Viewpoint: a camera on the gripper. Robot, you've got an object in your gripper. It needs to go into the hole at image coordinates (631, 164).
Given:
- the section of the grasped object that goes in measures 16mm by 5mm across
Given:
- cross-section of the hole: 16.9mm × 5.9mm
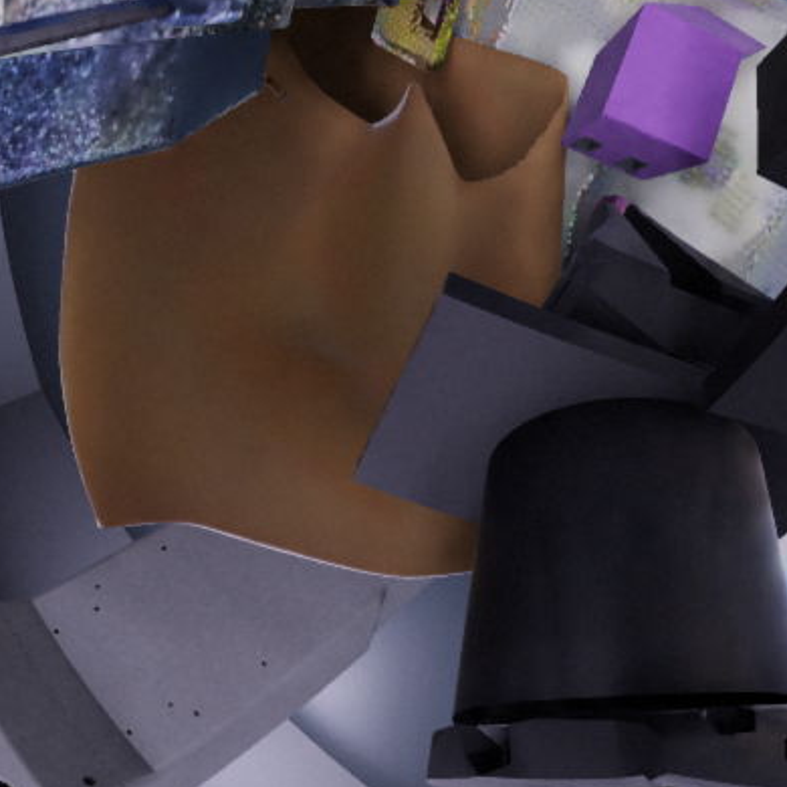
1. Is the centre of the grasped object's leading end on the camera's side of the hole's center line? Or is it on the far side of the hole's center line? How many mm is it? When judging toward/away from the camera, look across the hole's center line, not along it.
Hard to tell from this view: somewhere between 1.0 mm to the camera's side and 11.0 mm to the far side. A closer look or another angle would help.
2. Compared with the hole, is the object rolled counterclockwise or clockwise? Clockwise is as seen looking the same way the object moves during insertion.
Clockwise
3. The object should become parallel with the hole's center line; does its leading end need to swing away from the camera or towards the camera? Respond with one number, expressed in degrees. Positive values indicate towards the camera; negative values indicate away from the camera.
0
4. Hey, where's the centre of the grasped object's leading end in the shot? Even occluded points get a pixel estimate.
(613, 197)
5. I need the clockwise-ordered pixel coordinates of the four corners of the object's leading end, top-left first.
(597, 195), (617, 194), (630, 200), (610, 200)
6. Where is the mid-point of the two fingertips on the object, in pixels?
(610, 219)
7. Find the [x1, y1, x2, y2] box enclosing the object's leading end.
[597, 194, 630, 200]
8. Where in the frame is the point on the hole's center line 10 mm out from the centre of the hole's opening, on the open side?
(620, 192)
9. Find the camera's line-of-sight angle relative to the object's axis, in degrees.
80°
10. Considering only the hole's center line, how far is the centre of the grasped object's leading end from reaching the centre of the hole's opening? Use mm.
10.9 mm
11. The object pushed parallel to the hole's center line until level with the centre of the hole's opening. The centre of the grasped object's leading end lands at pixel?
(624, 168)
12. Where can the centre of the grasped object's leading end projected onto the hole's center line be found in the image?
(619, 195)
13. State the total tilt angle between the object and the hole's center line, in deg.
0°
